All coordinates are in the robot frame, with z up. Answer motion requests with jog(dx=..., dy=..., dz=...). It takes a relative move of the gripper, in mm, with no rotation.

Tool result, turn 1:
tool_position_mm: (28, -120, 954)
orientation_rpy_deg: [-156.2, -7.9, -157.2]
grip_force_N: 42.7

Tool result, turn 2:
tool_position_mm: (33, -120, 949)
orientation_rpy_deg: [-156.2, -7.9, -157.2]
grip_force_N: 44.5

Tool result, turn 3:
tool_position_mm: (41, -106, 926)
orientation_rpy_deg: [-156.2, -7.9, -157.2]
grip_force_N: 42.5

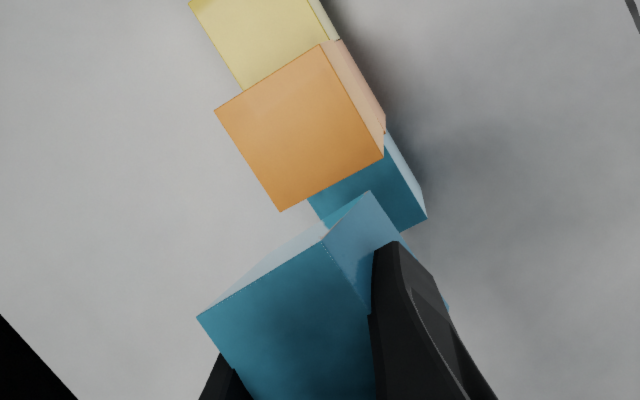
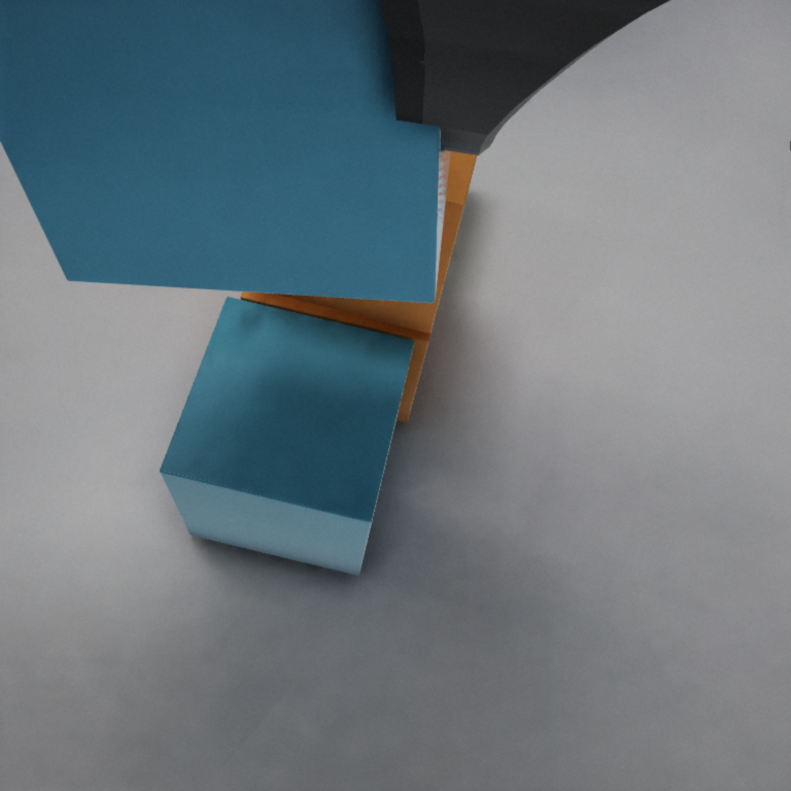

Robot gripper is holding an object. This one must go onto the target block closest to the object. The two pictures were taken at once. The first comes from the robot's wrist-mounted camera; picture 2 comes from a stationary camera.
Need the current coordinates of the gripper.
(41, -106, 926)
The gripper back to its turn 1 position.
jog(dx=-13, dy=-14, dz=28)
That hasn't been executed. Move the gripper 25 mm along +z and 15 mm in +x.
jog(dx=15, dy=0, dz=25)
